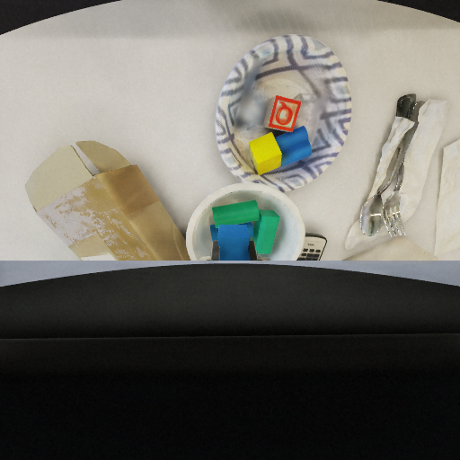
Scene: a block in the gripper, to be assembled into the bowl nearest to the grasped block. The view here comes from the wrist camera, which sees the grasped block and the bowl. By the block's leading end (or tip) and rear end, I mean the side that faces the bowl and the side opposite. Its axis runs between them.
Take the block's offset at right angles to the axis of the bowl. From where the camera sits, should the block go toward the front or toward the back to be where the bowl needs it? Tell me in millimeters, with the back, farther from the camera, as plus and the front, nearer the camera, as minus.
+13.6 mm
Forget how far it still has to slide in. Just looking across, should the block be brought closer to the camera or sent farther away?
farther away
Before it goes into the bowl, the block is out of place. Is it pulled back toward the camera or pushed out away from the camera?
Pulled back
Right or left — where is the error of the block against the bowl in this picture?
Left
